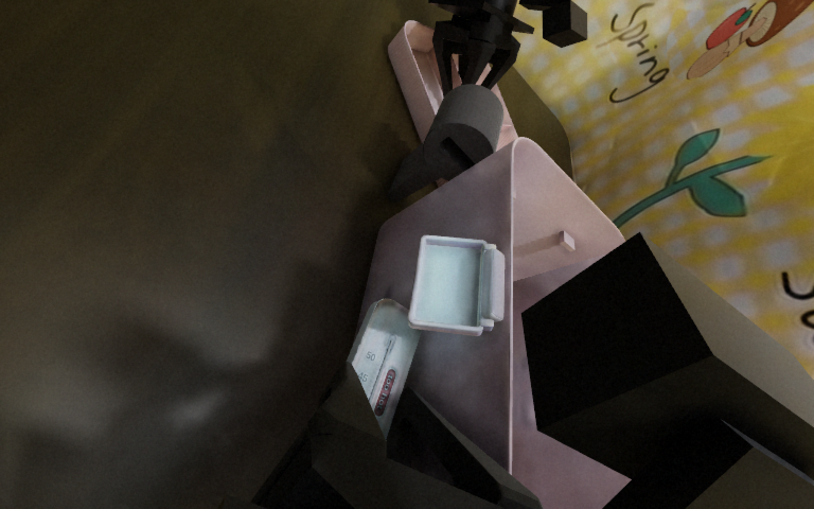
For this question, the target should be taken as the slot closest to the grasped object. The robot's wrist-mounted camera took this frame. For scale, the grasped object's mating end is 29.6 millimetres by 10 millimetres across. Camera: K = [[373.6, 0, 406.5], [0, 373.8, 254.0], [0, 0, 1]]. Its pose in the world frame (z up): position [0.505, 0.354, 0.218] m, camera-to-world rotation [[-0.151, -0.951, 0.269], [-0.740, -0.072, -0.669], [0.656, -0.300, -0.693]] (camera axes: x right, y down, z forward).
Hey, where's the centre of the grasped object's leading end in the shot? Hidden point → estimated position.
(399, 308)
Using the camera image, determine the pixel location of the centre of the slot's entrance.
(457, 155)
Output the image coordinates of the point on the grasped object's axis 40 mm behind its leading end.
(371, 382)
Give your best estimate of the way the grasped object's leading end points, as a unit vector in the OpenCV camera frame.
[0.31, -0.78, 0.54]
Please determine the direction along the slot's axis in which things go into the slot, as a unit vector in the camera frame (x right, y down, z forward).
[0.28, -0.75, 0.59]
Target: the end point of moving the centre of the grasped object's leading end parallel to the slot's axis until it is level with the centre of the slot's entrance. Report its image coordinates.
(451, 159)
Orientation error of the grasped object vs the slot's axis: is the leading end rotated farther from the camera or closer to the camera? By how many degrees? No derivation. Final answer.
Closer, 4 degrees
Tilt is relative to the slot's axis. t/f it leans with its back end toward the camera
false
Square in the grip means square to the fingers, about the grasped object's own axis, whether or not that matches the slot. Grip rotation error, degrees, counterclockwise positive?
-6°
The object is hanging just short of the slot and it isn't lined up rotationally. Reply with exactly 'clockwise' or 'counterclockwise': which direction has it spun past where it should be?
counterclockwise
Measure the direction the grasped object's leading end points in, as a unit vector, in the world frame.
[0.84, -0.53, 0.06]
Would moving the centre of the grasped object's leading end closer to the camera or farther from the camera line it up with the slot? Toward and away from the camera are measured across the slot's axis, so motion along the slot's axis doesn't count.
Closer
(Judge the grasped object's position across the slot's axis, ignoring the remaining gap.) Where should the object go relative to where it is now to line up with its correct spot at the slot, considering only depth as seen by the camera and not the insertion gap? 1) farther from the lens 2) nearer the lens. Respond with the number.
2
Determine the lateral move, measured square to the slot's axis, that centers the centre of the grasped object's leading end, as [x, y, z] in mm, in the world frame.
[0.0, 0.0, 5.8]
